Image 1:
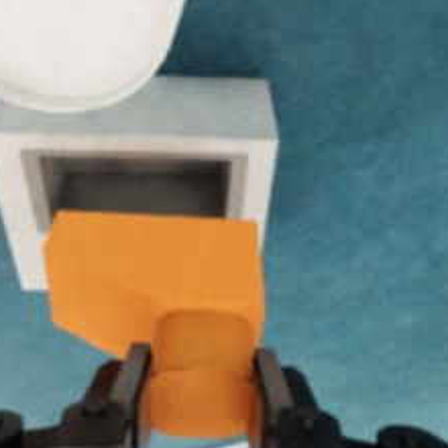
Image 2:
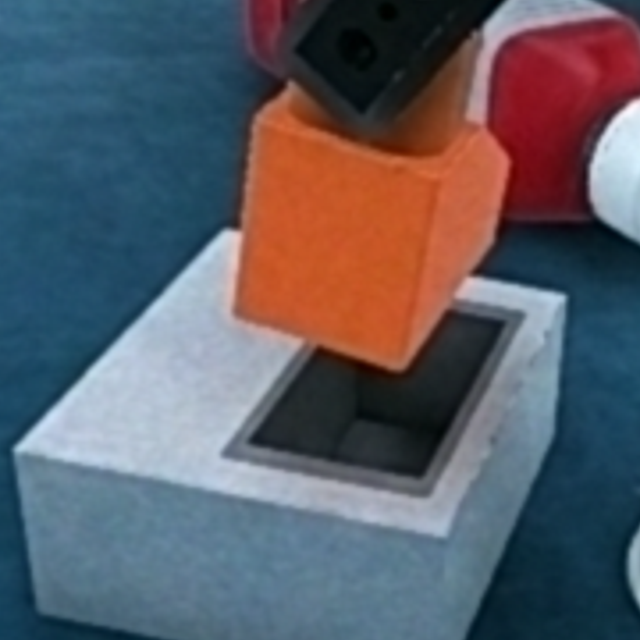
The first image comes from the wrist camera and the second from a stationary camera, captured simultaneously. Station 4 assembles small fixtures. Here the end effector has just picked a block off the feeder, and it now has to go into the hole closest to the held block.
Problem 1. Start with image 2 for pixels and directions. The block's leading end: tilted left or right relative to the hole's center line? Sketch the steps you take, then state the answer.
Leading end at (372,275)
30 mm back along its center line: (398,131)
If it were straight, that would be at (374,128)
The difference has a component of 24.2 px right
At about 5.56 px/mm, that's 24.2 / 5.56 = 4.4 mm
Its back end leans asin(4.4 / 30) = 8° that way, so its leading end points left
So: left
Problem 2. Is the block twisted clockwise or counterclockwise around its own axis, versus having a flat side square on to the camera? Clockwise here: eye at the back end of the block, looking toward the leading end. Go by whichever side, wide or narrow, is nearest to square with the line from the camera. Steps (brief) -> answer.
Across its leading end, its midline runs from (293,249) to (451,301)
Square to the camera, that would run from (288,257) to (454,292)
So it's rolled about 14° clockwise
So: clockwise
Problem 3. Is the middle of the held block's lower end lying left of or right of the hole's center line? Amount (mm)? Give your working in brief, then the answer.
Leading end at (372,275), hole at (386,377)
Gap along the axis ≈ 27.9 mm
Pushed straight in, it lands at (371,397)
Its miss has a component of 15.4 px left
Scale that way ≈ 4.92 px/mm
Offset = 15.4 / 4.92 = 3.1 mm
So: 3.1 mm left
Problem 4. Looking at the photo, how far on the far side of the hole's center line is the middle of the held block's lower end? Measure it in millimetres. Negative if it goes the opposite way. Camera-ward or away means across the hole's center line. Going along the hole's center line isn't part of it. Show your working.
Image 2: leading end at (372,275), hole at (386,377)
Image 1: leading end at (158,253), hole at (137,195)
Let g be the gap along the axis, d the offset away from image 2's camera, and s the offset to the right in image 2
s ≈ -3.1 mm
In image 2 it looks 19.6 mm out along the axis: 0.86 g + 0.52 d = 19.6
In image 1 it looks 8.7 mm across the axis (right is positive): -0.91 d - 0.41 s = 8.7
Solving: g = 27.7 mm, d = -8.2 mm
So: -8.2
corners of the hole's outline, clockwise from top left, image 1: (37,156), (231,160), (225,230), (52,228)
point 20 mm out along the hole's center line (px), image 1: (133,235)
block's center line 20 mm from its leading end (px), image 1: (151,296)
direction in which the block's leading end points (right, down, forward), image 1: [0.01, -0.56, 0.83]
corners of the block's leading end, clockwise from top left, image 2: (348,192), (493,240), (401,373), (228,316)
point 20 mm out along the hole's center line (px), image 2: (388,292)
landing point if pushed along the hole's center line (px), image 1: (161,197)
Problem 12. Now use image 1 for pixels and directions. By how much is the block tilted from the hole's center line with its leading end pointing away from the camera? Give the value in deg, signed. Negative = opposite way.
8
